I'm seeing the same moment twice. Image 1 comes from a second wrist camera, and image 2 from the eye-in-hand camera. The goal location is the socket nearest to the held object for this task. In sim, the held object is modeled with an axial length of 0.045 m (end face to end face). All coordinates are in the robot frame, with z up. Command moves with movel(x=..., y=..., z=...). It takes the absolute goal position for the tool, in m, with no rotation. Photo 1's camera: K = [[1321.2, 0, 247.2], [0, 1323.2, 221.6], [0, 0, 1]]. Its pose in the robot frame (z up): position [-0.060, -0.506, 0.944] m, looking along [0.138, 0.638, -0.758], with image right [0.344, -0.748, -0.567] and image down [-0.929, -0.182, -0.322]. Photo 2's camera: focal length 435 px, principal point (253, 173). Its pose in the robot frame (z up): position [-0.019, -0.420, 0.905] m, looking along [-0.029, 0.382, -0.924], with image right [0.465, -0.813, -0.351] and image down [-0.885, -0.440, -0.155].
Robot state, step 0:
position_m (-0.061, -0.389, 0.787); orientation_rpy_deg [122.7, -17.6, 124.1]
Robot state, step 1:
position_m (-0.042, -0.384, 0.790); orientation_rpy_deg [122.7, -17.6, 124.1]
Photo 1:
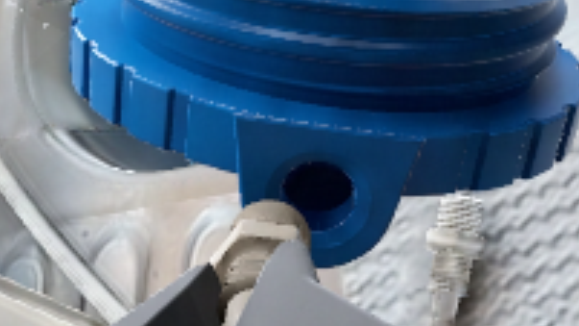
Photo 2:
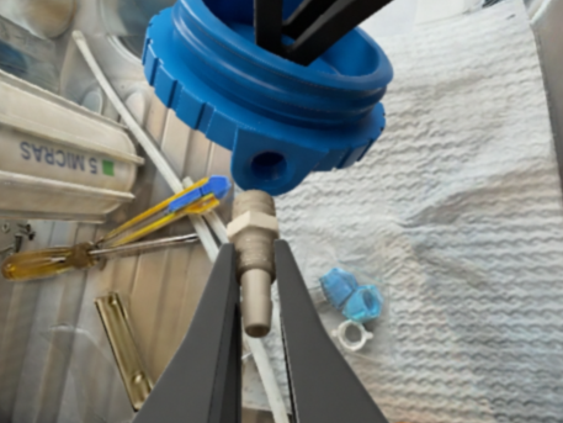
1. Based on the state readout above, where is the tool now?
(-0.042, -0.384, 0.790)
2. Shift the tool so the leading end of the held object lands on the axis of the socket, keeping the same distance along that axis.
movel(x=-0.042, y=-0.389, z=0.784)
